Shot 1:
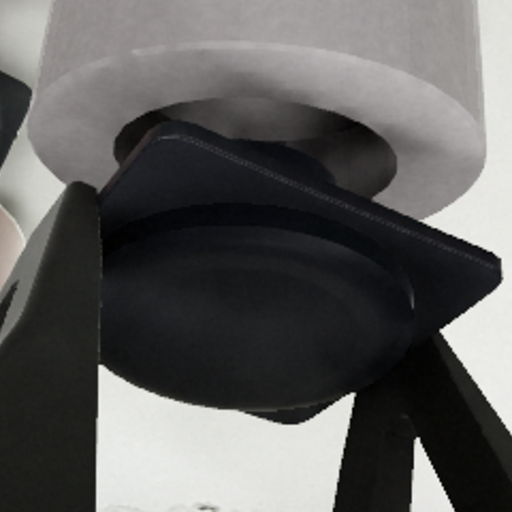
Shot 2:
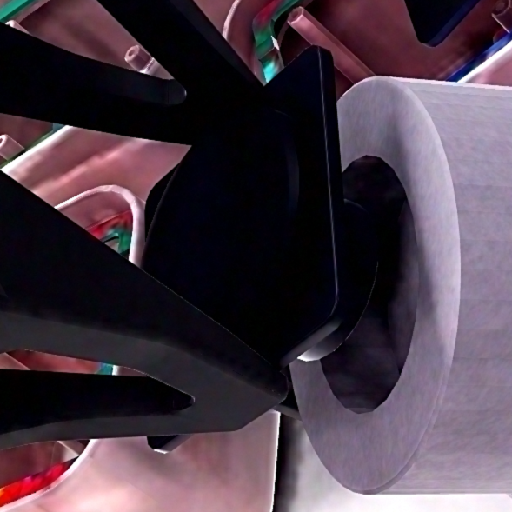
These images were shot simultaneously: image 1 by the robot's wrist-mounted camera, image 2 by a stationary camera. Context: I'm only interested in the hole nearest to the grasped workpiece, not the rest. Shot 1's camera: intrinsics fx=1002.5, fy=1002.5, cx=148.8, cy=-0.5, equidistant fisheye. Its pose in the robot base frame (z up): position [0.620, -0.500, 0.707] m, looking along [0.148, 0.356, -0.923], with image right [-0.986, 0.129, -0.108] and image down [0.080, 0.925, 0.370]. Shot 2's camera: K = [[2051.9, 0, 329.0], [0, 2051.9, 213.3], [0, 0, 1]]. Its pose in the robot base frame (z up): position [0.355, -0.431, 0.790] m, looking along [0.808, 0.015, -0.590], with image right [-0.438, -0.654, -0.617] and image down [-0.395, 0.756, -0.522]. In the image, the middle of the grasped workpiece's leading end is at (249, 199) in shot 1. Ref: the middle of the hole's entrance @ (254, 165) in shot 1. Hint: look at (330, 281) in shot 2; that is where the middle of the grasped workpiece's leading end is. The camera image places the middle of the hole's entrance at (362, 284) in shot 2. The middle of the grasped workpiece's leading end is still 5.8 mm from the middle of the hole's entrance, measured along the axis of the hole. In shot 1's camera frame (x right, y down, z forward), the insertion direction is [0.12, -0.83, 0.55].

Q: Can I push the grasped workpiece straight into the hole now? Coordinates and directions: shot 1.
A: No. Swing the grasped workpiece's rear end 17.5° away from the viewer, pivoting on its leading end. Then push it straight in.
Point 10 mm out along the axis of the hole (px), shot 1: (250, 225)
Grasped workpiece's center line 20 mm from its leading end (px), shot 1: (242, 309)
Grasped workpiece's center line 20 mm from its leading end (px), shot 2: (232, 247)
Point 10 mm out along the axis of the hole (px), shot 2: (307, 282)
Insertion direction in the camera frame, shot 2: [0.92, 0.05, 0.40]
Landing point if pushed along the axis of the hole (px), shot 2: (361, 283)
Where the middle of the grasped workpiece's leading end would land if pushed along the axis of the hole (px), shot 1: (252, 165)
